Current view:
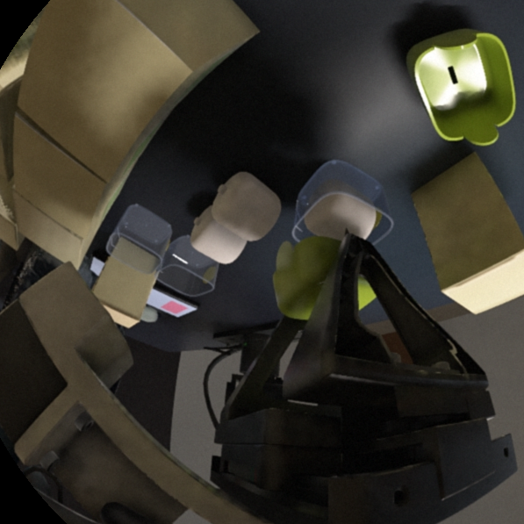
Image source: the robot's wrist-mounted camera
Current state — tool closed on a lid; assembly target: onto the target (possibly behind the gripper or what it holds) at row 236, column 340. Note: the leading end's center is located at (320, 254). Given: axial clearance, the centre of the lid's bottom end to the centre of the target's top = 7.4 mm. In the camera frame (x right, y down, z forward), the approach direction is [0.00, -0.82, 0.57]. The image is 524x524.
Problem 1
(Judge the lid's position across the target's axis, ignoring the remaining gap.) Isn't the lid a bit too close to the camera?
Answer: No
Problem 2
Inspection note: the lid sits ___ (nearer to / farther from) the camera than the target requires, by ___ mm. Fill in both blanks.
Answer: Farther from, 5.6 mm
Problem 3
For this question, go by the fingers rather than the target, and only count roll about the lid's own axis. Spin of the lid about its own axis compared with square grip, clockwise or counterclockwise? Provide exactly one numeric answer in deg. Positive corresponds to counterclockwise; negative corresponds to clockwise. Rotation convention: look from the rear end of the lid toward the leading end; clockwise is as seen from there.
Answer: -1
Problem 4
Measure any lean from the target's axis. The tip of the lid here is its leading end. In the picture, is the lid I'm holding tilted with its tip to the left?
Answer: Yes
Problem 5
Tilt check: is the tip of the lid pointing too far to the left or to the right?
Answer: left
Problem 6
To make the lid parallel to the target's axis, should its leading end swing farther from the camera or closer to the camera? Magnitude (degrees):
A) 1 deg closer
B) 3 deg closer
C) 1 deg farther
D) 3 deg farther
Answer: B
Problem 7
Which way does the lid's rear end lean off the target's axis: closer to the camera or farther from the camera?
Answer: closer
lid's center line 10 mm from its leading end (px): (323, 269)
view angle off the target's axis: 52 deg
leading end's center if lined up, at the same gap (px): (341, 247)
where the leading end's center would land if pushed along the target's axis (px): (320, 243)
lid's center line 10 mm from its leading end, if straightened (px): (319, 270)
